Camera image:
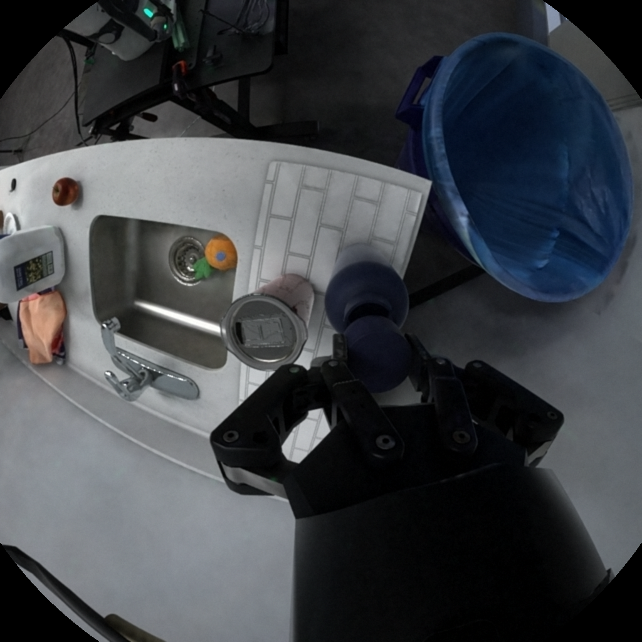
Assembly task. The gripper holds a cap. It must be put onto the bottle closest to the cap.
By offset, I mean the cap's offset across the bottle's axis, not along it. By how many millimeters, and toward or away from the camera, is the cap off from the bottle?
10 mm away from the camera.
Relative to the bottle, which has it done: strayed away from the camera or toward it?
away
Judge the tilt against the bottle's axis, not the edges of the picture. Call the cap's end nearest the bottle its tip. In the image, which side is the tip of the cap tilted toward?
Left
